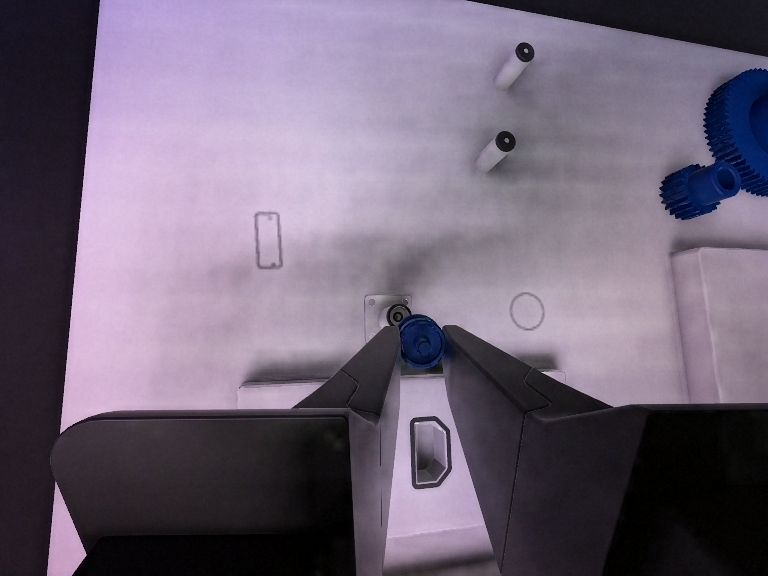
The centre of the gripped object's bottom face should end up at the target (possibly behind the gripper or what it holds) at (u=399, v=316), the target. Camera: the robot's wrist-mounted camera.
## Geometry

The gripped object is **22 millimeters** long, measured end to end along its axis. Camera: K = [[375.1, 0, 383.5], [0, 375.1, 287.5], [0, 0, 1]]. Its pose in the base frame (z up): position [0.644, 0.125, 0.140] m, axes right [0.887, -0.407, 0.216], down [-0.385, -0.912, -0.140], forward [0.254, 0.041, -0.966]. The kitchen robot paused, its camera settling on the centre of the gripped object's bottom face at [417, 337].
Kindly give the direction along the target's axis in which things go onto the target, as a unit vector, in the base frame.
[0.00, 0.00, -1.00]
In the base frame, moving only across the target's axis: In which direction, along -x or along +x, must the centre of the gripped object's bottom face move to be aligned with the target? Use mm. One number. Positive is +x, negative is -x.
-1.4
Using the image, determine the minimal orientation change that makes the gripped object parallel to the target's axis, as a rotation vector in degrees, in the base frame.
[-2, 15, 0]
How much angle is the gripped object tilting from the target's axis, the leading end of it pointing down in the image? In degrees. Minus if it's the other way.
-6
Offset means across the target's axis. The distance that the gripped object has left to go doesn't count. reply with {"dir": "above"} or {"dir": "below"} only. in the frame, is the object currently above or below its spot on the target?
{"dir": "below"}
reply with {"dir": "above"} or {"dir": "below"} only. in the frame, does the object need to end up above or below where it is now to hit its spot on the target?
{"dir": "above"}
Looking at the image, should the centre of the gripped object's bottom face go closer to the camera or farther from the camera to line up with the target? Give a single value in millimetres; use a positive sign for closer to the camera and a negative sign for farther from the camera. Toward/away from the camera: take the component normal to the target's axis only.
3.6
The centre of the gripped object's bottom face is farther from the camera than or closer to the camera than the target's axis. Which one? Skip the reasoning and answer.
farther
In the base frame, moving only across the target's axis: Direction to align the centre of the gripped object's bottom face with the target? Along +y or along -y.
+y
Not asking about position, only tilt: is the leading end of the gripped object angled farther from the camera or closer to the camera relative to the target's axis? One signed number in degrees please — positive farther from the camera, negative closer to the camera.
13
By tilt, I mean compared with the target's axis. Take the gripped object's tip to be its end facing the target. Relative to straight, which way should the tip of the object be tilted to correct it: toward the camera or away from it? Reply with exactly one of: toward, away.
toward
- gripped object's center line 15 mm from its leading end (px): [422, 344]
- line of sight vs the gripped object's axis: 9°
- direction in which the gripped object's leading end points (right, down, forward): [0.00, 0.00, 1.00]
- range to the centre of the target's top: 12.1 cm
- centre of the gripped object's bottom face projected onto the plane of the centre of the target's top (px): [413, 337]
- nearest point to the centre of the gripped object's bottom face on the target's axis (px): [402, 315]
